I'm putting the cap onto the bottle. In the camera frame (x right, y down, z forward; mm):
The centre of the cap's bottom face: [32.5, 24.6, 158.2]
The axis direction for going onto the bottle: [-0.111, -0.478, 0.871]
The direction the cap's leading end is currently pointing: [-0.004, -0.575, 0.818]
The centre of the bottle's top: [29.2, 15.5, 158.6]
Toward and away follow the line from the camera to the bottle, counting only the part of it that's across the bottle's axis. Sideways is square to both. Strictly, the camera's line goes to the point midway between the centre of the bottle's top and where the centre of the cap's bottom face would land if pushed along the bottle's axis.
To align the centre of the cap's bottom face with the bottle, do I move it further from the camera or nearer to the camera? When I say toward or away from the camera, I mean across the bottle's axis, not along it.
Nearer
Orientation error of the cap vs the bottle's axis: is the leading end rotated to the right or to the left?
Right
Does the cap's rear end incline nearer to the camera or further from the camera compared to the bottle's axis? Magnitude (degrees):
Further, 3.1°
